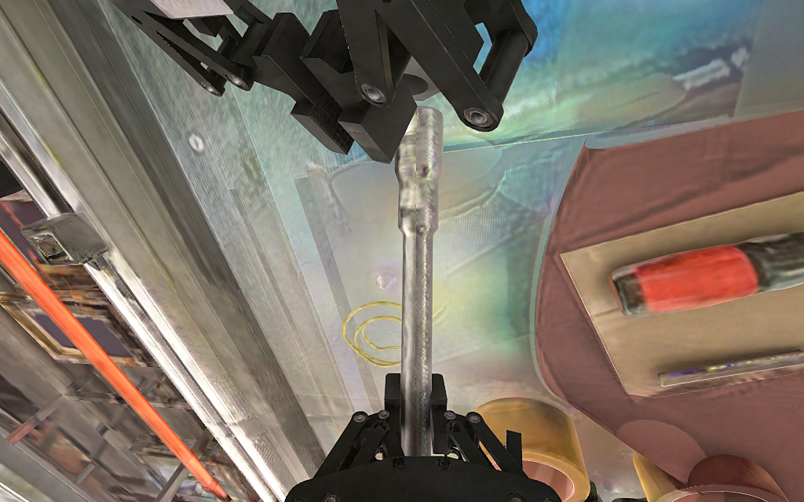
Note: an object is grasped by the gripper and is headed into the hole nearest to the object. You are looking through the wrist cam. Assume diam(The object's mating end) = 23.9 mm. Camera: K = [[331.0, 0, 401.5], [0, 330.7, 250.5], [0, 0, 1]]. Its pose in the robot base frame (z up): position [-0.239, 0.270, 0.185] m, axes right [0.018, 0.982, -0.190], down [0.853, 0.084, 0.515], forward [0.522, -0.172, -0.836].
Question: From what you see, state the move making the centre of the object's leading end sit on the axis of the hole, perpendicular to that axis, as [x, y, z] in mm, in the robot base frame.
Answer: [0.3, -9.2, -0.5]
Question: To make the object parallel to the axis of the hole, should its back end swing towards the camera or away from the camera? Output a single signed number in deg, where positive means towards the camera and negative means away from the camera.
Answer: -7
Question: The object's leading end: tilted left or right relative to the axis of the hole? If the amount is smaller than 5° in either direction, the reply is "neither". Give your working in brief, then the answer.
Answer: Leading end at (419, 116)
50 mm back along its center line: (418, 215)
If it were straight, that would be at (411, 216)
The difference has a component of 5.9 px right
At about 1.99 px/mm, that's 5.9 / 1.99 = 3.0 mm
Its back end leans asin(3.0 / 50) = 3° that way, so its leading end points left
Answer: neither
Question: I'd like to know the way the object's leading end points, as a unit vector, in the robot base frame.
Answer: [-0.82, -0.08, -0.56]
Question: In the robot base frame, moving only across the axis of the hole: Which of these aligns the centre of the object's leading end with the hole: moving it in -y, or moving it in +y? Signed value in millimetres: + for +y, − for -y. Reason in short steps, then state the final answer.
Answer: Move right ≈ -8.9 mm, along [0.08, 0.98, -0.16]
Move away from the camera ≈ 2.2 mm, along [0.47, -0.18, -0.87]
y: -8.9 × 0.98 + 2.2 × -0.18 = -9.1 mm
Answer: -9.1
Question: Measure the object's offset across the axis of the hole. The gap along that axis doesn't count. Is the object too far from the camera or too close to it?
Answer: Too close to the camera, by 2.2 mm.
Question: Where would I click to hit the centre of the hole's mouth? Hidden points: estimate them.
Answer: (403, 85)
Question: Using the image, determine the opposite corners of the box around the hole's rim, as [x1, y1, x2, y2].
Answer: [378, 73, 428, 95]
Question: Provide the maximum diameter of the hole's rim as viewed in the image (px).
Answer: 50
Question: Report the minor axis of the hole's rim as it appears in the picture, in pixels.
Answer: 22
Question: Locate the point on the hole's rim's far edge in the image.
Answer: (403, 95)
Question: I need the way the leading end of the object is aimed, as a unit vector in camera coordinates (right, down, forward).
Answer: [0.01, -1.00, 0.06]
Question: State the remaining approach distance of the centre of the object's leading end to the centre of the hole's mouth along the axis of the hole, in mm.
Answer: 15.6 mm
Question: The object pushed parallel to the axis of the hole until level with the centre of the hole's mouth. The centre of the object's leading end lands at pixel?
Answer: (421, 84)
